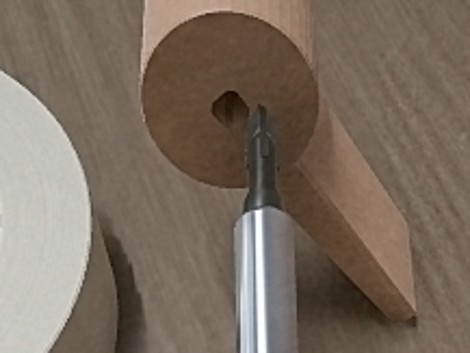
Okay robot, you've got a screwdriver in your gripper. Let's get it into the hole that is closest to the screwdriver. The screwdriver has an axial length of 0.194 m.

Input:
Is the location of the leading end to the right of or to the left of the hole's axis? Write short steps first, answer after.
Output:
Leading end at (261, 107), hole at (230, 110)
Gap along the axis ≈ 6.0 mm
Pushed straight in, it lands at (260, 79)
Its miss has a component of 30.4 px right
Scale that way ≈ 6.6 px/mm
Offset = 30.4 / 6.6 = 4.6 mm
Answer: right
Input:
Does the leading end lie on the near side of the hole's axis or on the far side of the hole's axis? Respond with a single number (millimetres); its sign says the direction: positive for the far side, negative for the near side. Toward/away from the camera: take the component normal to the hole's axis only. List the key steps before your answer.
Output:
Leading end at (261, 107), hole at (230, 110)
Gap along the axis ≈ 6.0 mm
Pushed straight in, it lands at (260, 79)
Its miss has a component of 32.3 px to the near side
Scale that way ≈ 6.73 px/mm
Offset = 32.3 / 6.73 = 4.8 mm
Answer: -4.8
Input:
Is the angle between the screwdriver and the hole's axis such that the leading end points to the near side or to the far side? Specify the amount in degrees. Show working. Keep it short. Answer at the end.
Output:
Leading end at (261, 107)
30 mm back along its center line: (265, 296)
If it were straight, that would be at (263, 270)
The difference has a component of 28.2 px to the far side
At about 5.66 px/mm, that's 28.2 / 5.66 = 5.0 mm
Its rear end leans asin(5.0 / 30) = 10° that way, so its leading end points to the near side
Answer: near side, 10 degrees
